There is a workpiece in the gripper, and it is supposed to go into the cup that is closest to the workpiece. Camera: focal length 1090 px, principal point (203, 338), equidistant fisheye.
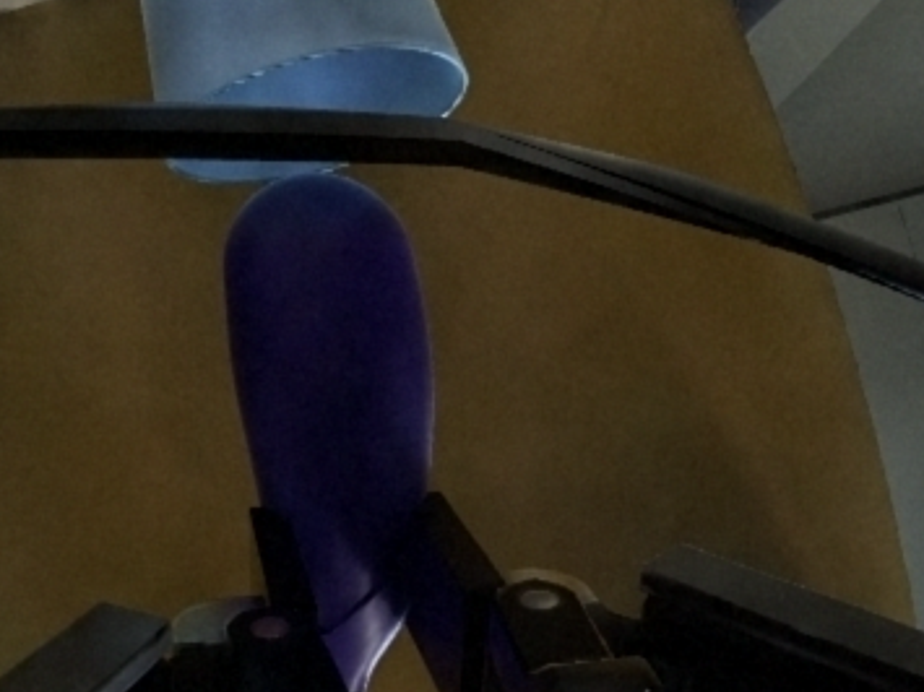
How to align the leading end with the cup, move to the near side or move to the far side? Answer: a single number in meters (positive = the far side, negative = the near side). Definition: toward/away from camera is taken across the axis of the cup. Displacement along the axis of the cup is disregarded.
-0.0076
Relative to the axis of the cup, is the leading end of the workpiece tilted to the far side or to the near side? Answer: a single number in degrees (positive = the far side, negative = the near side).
-9.2
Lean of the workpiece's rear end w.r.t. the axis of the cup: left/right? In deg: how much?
left, 7.3°
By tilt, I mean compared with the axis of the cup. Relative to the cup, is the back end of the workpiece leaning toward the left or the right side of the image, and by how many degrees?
Toward the left side, 7.3 degrees
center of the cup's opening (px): (316, 121)
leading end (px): (303, 173)
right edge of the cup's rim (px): (462, 83)
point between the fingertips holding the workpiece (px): (343, 544)
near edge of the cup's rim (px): (301, 60)
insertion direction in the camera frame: [-0.22, -0.95, 0.20]
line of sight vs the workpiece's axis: 80.6°
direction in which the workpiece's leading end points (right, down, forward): [-0.12, -0.99, 0.03]
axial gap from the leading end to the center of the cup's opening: 0.0050 m
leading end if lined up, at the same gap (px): (325, 151)
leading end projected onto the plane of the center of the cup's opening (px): (296, 145)
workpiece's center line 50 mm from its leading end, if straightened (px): (383, 482)
